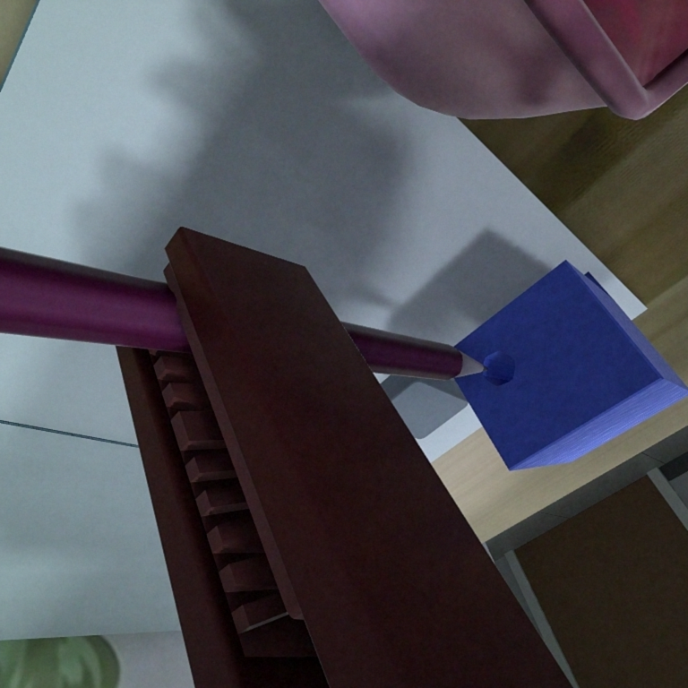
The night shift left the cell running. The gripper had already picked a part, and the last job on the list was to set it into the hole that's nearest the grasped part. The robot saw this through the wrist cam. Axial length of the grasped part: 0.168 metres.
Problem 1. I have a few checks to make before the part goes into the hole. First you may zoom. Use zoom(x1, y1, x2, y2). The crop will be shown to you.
zoom(420, 330, 540, 450)
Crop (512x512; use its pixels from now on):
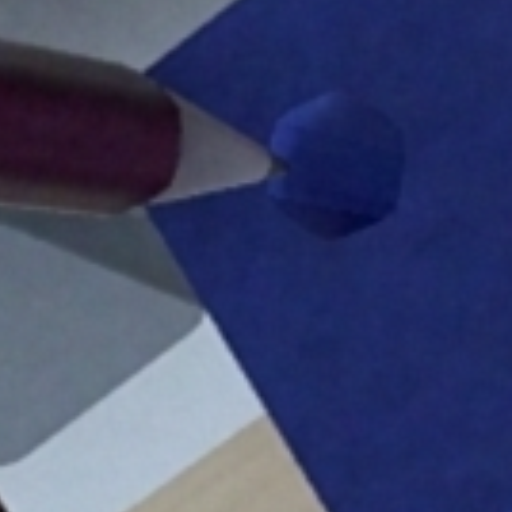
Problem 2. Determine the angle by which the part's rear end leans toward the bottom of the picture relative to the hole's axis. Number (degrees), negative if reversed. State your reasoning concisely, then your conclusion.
Leading end at (283, 167)
20 mm back along its center line: (129, 142)
If it were straight, that would be at (130, 133)
The difference has a component of 9.2 px toward the bottom of the picture
At about 18.2 px/mm, that's 9.2 / 18.2 = 0.5 mm
Its rear end leans asin(0.5 / 20) = 1° that way, so its leading end points toward the top of the picture
Answer: 1
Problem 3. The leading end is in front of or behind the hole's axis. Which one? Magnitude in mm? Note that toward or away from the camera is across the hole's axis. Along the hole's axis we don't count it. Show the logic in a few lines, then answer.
Leading end at (283, 167), hole at (334, 165)
Gap along the axis ≈ 2.6 mm
Pushed straight in, it lands at (300, 171)
Its miss has a component of 31.8 px away from the viewer
Scale that way ≈ 15.29 px/mm
Offset = 31.8 / 15.29 = 2.1 mm
Answer: 2.1 mm behind
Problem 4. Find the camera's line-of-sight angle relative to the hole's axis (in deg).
23
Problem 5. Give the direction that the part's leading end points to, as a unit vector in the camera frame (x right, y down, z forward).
[0.63, 0.11, 0.77]
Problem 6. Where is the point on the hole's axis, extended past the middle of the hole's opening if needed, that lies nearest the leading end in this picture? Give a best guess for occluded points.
(317, 161)
